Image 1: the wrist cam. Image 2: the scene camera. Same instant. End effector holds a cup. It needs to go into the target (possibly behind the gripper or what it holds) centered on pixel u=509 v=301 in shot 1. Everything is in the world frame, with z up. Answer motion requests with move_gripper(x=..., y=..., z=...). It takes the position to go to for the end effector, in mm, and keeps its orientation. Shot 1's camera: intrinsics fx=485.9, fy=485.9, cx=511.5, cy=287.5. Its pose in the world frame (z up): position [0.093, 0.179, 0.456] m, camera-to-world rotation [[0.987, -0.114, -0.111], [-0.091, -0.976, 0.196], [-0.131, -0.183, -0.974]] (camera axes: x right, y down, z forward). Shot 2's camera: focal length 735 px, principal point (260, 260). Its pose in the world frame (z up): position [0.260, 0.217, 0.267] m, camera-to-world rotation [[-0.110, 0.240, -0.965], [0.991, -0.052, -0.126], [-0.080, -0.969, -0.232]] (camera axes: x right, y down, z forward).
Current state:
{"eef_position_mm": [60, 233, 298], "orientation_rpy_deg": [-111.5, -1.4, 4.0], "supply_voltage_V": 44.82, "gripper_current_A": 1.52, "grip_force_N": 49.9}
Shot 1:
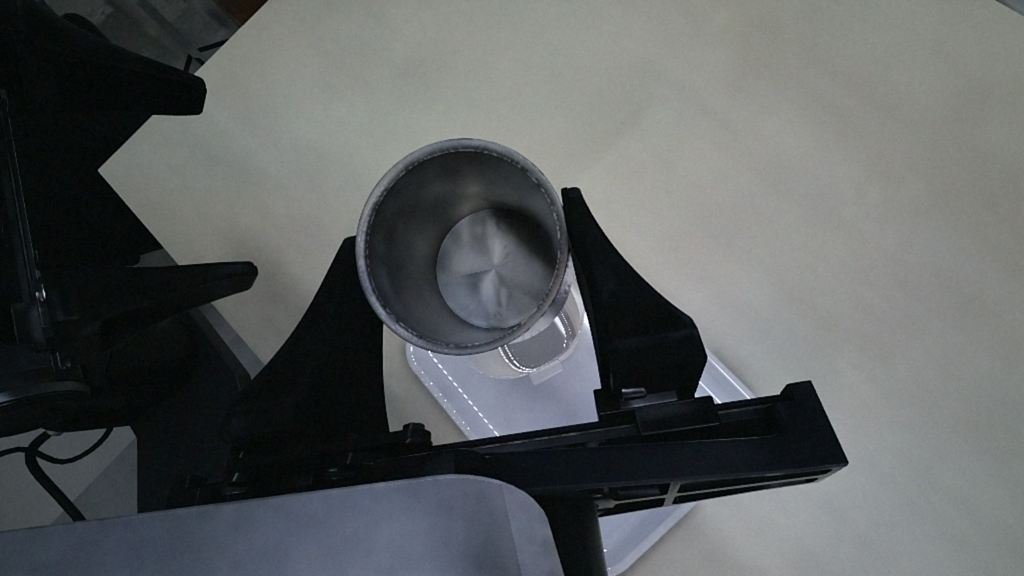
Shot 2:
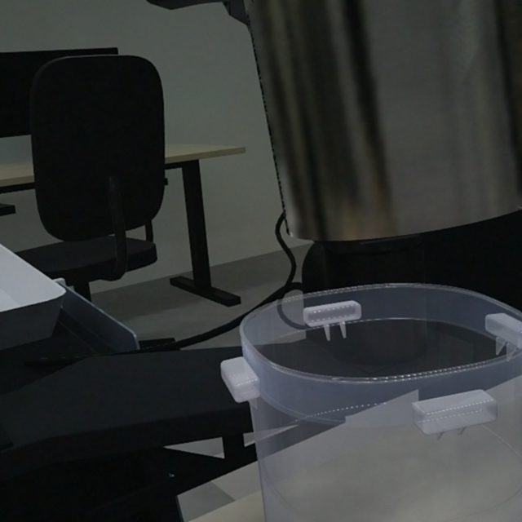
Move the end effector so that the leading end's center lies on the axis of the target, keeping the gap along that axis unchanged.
move_gripper(x=59, y=223, z=298)
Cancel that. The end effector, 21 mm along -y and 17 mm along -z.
move_gripper(x=60, y=212, z=281)
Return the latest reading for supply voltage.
44.82 V
